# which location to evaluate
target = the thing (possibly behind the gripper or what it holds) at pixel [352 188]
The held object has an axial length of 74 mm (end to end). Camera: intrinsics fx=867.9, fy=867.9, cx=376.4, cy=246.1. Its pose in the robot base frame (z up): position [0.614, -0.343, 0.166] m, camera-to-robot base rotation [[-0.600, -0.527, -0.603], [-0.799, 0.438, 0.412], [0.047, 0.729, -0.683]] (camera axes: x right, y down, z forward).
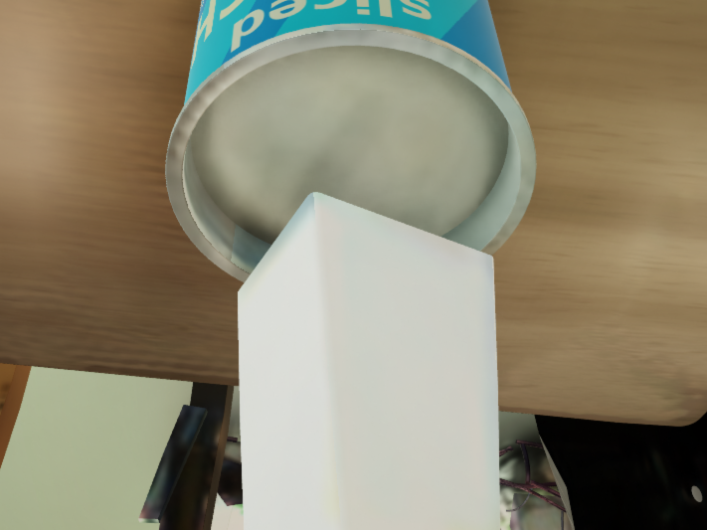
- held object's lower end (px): (360, 272)
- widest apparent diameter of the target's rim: 338 px
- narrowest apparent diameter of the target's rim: 248 px
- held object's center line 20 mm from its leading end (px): (364, 367)
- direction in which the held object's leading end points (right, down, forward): [-0.04, -0.78, 0.62]
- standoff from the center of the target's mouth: 10 mm
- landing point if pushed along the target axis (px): (358, 233)
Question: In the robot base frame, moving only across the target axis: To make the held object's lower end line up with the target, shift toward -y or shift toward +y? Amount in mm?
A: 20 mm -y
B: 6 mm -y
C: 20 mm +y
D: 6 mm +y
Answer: B
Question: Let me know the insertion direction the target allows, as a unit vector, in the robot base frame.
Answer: [0.00, 0.00, -1.00]
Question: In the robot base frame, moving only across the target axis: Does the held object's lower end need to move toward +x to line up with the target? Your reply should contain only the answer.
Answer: yes
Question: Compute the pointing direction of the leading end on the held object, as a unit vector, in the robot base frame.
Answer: [0.07, -0.05, -1.00]
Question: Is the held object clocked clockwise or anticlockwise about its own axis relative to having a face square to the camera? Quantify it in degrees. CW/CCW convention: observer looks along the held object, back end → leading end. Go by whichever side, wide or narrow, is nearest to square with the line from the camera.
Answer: 32.1° clockwise
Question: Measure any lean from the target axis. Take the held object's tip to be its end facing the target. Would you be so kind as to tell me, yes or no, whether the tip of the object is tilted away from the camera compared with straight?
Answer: No
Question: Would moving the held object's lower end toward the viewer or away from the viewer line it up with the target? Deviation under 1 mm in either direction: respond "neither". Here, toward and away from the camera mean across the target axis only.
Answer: toward
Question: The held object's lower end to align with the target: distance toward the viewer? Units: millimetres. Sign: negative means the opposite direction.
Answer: 12
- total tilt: 4.8°
